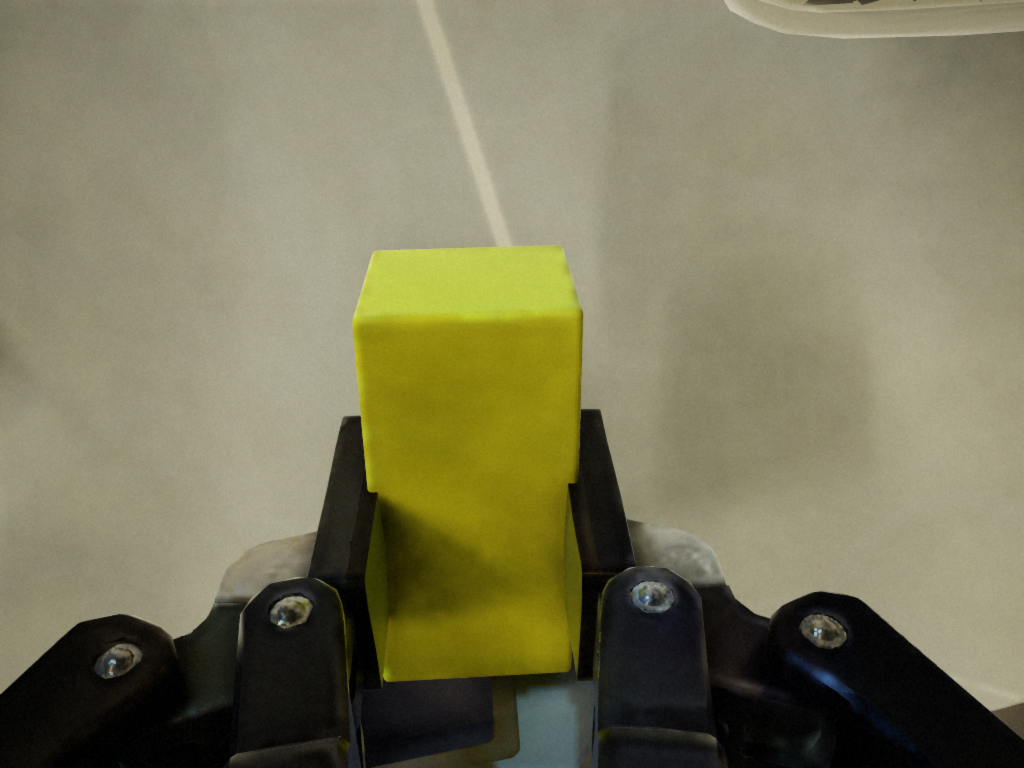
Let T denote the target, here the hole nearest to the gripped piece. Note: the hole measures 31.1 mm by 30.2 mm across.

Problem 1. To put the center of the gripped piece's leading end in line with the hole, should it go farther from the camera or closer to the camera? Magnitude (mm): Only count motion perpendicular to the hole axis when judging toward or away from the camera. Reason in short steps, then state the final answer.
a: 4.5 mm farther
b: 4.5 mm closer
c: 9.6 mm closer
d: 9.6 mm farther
Leading end at (477, 618), hole at (400, 690)
Gap along the axis ≈ 5.5 mm
Pushed straight in, it lands at (483, 643)
Its miss has a component of 17.5 px farther from the camera
Scale that way ≈ 3.93 px/mm
Offset = 17.5 / 3.93 = 4.5 mm
Final answer: b

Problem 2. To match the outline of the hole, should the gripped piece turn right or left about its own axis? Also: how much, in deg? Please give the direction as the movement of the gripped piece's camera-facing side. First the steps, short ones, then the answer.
Across its leading end, its midline runs from (388, 622) to (564, 613)
Matched to the hole, that would run from (388, 623) to (564, 612)
So it's rolled about 1° left
Final answer: right, 1 deg

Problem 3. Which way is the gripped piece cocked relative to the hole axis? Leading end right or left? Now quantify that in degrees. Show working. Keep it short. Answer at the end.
Leading end at (477, 618)
50 mm back along its center line: (467, 346)
If it were straight, that would be at (404, 349)
The difference has a component of 59.3 px right
At about 6.84 px/mm, that's 59.3 / 6.84 = 8.7 mm
Its back end leans asin(8.7 / 50) = 10° that way, so its leading end points left
Final answer: left, 10 deg

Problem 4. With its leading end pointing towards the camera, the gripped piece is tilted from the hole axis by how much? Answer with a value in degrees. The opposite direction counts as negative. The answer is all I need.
-4

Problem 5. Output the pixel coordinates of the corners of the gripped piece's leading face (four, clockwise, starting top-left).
(393, 569), (555, 562), (575, 674), (383, 684)

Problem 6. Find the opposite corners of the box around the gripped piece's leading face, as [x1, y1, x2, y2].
[383, 562, 575, 684]

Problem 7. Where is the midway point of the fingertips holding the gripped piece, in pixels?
(473, 459)

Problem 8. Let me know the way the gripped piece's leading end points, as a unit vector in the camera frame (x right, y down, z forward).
[0.01, 0.90, 0.43]

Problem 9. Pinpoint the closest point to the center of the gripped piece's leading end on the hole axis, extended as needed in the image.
(392, 664)

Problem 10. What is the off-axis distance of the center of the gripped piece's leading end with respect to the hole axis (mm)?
16.1 mm
